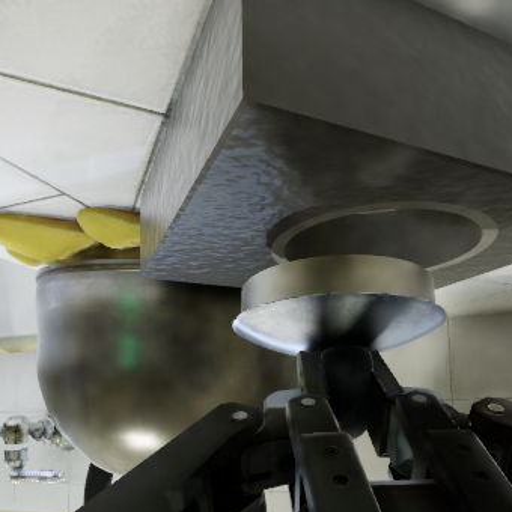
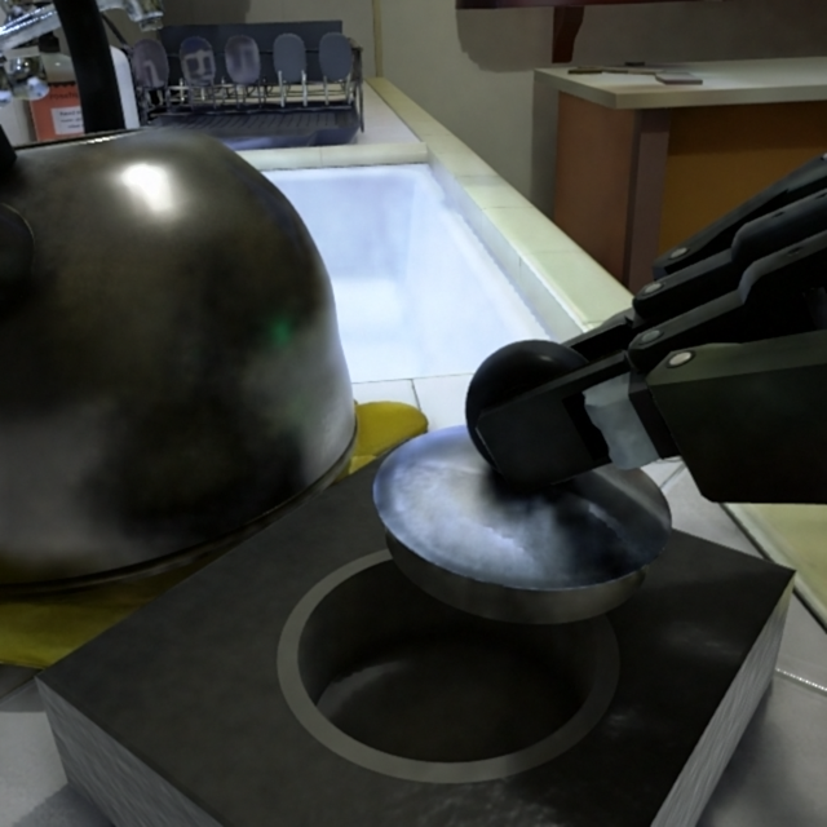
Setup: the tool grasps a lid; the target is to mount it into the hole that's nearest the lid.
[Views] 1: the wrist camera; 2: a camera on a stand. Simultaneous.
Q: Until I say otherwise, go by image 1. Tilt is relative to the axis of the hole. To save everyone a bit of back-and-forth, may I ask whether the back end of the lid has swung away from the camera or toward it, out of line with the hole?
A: Toward
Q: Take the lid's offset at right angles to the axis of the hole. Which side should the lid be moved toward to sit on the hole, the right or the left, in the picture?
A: right
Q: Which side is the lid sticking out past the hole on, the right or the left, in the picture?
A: left
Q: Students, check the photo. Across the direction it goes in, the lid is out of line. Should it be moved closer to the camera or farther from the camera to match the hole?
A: Farther
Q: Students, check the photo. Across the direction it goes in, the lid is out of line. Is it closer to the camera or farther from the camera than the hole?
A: Closer
